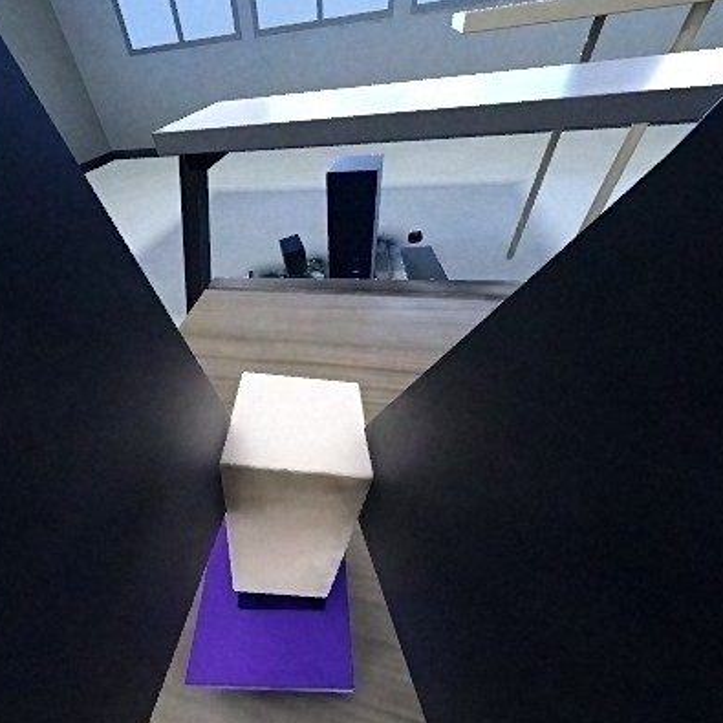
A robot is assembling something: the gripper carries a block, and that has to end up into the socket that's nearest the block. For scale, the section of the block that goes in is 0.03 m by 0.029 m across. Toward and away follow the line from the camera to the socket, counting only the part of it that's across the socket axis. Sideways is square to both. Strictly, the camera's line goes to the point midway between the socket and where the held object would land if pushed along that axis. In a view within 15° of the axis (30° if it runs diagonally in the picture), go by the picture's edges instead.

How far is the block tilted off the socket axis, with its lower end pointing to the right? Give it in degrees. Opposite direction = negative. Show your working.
Lower end at (283, 549)
50 mm back along its center line: (298, 455)
If it were straight, that would be at (256, 474)
The difference has a component of 47.5 px to the right
At about 4.27 px/mm, that's 47.5 / 4.27 = 11.1 mm
Its tail end leans asin(11.1 / 50) = 13° that way, so its lower end points to the left
=> -13
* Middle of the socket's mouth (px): (282, 563)
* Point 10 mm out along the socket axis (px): (279, 554)
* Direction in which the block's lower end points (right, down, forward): [-0.10, 0.74, 0.66]
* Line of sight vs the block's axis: 25°
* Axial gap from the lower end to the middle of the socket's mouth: 15.1 mm
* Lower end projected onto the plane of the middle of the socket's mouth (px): (289, 563)
